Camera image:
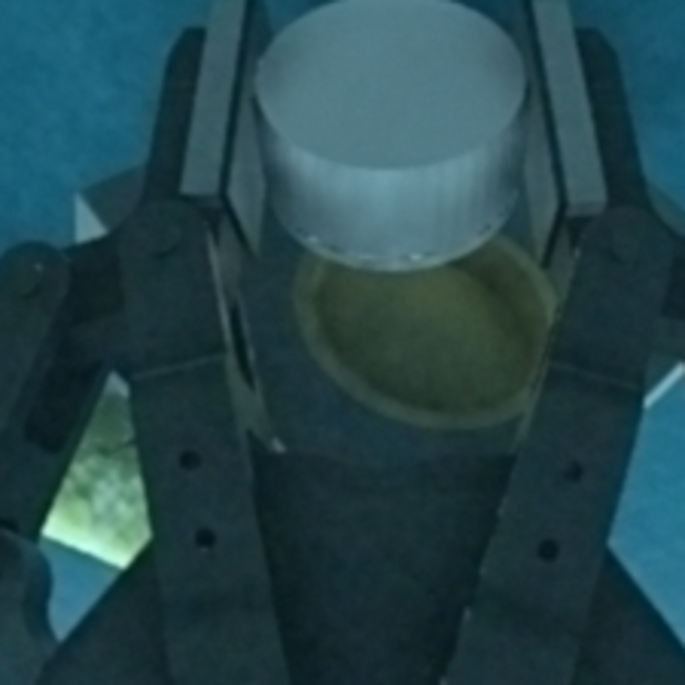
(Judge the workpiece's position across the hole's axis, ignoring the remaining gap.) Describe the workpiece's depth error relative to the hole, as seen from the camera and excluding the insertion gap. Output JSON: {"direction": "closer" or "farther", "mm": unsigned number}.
{"direction": "closer", "mm": 5}
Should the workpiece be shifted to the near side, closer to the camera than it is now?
No
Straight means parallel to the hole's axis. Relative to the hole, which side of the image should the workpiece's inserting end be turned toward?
Left
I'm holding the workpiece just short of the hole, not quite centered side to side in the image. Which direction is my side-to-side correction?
Rightward.
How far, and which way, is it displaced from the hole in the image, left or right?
15 mm left
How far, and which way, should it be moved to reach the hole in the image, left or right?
15 mm right
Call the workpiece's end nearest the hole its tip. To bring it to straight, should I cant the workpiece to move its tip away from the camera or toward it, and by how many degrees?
Tip toward the camera, 7°
